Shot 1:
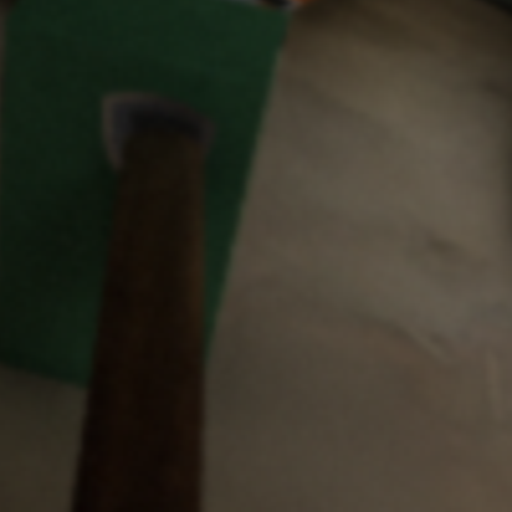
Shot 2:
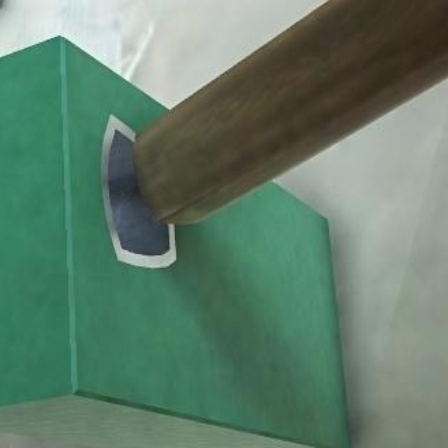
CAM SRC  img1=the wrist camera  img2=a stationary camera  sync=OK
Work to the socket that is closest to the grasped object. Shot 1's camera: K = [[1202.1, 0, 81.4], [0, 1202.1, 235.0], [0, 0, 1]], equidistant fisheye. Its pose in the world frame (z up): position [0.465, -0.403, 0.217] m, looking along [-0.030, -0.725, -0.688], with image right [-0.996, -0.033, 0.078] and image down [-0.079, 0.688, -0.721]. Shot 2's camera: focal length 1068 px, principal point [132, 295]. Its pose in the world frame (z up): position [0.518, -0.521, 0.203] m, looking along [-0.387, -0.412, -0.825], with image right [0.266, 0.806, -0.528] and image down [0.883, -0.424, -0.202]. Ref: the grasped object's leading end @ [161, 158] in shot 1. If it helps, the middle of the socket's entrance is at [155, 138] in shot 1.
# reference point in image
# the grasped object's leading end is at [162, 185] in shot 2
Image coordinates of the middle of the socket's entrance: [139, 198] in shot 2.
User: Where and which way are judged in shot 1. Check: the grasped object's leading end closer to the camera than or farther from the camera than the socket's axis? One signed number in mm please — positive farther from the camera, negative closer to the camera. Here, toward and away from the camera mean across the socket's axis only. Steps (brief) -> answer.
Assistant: Shot 1: leading end at [161, 158], socket at [155, 138]
Shot 2: leading end at [162, 185], socket at [139, 198]
Let g be the gap along the axis, d the offset away from shot 1's camera, and s the offset to the right in shot 1
s ≈ 2.4 mm
In shot 1 it looks 3.1 mm out along the axis: 0.63 g + 0.77 d - 0.01 s = 3.1
In shot 2 it looks 3.8 mm out along the axis: 0.88 g + 0.39 d + 0.26 s = 3.8
Solving: g = 2.8 mm, d = 1.7 mm
Answer: 1.7

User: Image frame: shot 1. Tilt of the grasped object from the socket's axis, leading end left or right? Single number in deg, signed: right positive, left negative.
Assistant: -8

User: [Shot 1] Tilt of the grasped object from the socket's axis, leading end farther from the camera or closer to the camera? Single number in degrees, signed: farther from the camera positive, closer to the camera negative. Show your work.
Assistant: Leading end at [161, 158]
50 mm back along its center line: [148, 317]
If it were straight, that would be at [83, 350]
The difference has a component of 47.0 px closer to the camera
At about 4.3 px/mm, that's 47.0 / 4.3 = 10.9 mm
Its back end leans asin(10.9 / 50) = 13° that way, so its leading end points farther from the camera
Answer: 13
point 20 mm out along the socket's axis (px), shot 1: [127, 205]
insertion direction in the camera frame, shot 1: [0.29, -0.64, 0.71]
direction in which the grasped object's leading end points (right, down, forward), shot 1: [0.09, -0.53, 0.84]
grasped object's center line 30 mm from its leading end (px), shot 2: [331, 81]
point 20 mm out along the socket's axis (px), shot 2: [265, 165]
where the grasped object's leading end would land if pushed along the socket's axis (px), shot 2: [146, 190]
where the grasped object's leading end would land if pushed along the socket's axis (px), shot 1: [164, 150]
